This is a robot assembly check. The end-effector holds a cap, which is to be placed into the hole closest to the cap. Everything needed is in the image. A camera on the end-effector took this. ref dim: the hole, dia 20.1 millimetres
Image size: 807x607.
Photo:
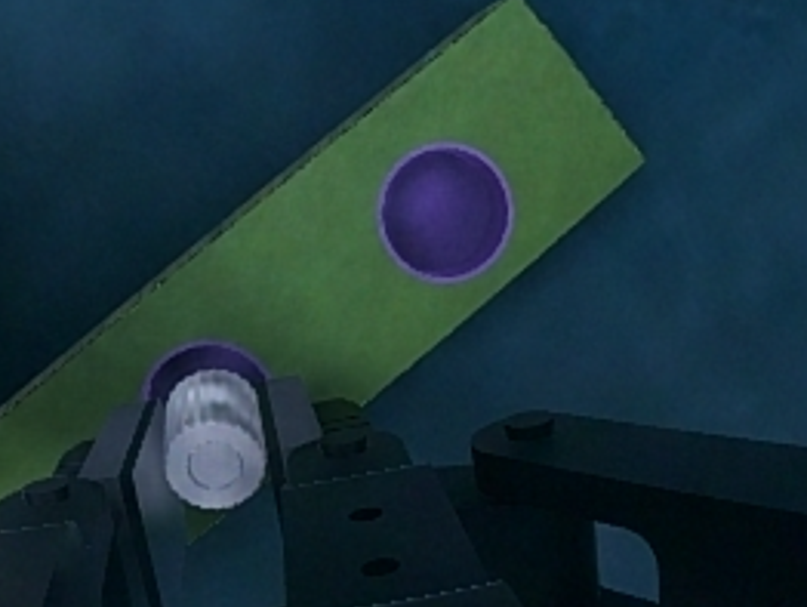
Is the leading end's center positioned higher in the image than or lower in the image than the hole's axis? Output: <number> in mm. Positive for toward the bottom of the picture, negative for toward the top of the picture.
0.3

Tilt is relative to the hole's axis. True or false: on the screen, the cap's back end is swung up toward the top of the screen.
False

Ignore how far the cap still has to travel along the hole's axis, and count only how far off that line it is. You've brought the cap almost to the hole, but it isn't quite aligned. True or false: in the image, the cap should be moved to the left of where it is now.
True
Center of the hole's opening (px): x=209, y=409
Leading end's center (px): x=214, y=413
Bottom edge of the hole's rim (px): x=210, y=471
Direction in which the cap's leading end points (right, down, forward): [-0.06, -0.22, 0.97]
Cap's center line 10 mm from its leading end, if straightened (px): x=214, y=430
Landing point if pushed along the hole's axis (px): x=214, y=410
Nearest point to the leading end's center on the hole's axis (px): x=209, y=412
